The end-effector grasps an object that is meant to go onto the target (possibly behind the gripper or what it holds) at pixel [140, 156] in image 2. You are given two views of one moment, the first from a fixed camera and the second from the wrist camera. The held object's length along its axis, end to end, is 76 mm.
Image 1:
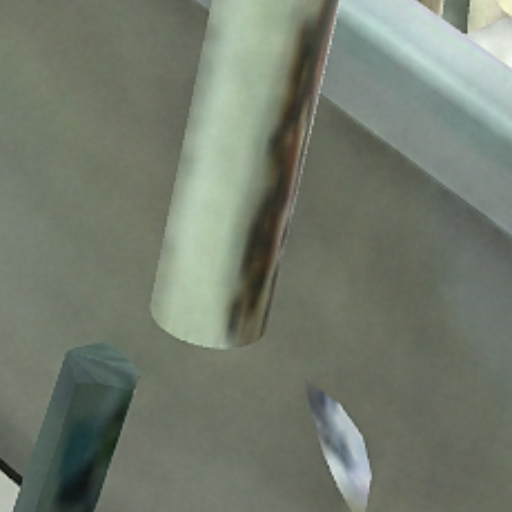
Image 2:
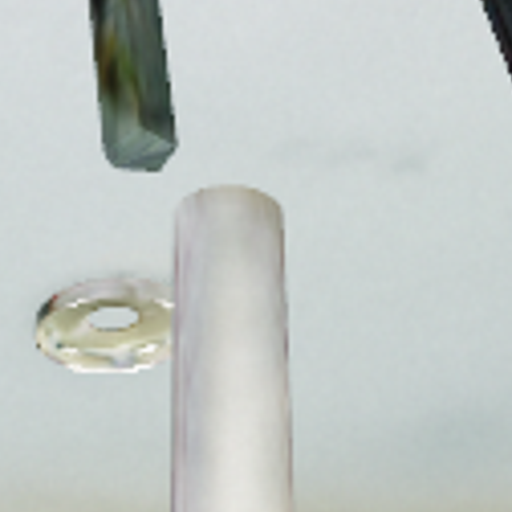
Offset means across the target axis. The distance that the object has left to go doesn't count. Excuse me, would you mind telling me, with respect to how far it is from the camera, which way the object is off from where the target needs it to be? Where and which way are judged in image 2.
Too near the camera
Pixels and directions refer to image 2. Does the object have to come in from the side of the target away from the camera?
No
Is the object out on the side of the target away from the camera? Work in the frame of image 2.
No
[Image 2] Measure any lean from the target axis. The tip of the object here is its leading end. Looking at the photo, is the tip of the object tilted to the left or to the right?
To the right.
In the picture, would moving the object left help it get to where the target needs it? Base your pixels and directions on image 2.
Yes
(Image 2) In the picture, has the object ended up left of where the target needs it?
No
